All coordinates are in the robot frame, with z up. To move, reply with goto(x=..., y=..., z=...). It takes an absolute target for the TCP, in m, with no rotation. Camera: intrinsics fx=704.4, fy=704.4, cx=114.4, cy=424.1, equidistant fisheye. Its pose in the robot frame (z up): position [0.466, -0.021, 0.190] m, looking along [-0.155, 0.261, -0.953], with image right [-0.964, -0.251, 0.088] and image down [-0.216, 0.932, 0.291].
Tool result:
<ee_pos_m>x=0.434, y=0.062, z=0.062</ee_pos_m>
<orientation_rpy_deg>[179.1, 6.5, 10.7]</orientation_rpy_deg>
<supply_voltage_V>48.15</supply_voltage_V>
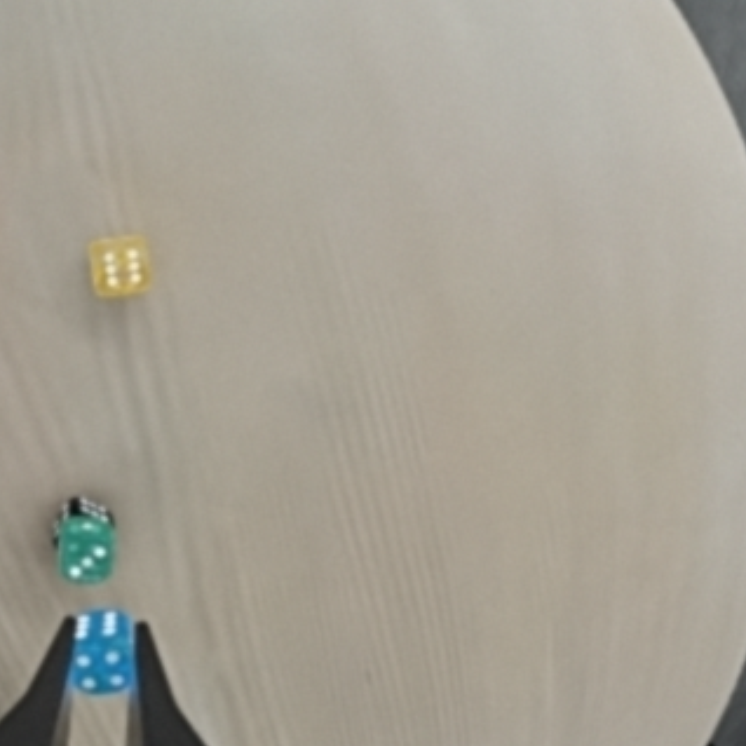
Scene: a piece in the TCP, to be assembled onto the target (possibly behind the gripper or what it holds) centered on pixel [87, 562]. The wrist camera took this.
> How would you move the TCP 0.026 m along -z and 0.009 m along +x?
goto(x=0.443, y=0.062, z=0.036)
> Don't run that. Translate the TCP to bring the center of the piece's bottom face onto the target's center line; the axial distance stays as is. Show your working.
Now at x=0.434, y=0.062, z=0.062
Move by x=0.002, y=-0.002, z=0.000
x: 0.434 + 0.002 = 0.436
y: 0.062 - 0.002 = 0.060
z: 0.062 + 0.000 = 0.062
=> goto(x=0.436, y=0.060, z=0.062)
